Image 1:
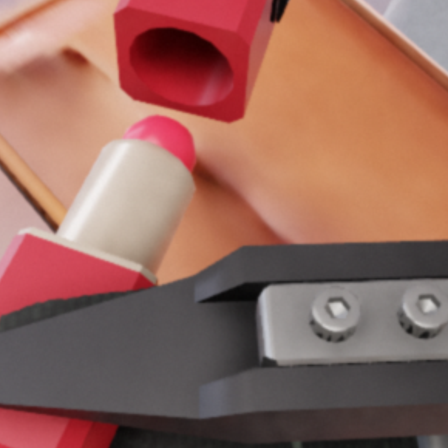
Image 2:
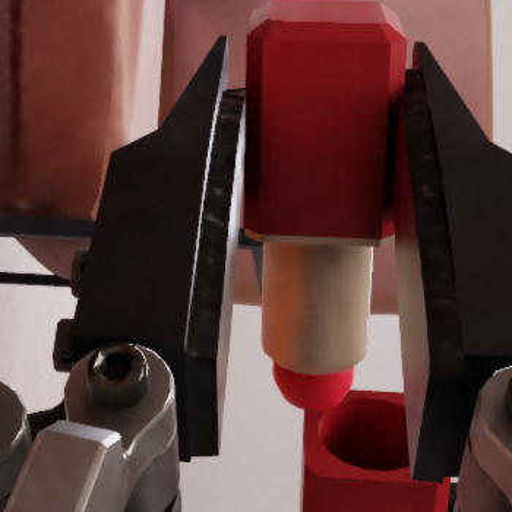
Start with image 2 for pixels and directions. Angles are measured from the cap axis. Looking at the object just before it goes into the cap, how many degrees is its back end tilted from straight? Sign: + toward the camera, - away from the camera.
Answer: -4.9°
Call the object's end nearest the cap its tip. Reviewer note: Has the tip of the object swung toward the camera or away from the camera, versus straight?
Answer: The tip has swung 4.9° toward the camera.
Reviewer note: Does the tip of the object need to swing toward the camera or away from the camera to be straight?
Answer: The tip needs to swing 4.9° away from the camera.
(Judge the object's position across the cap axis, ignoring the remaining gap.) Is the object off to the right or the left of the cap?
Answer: It's off to the left.
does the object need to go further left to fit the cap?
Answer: no
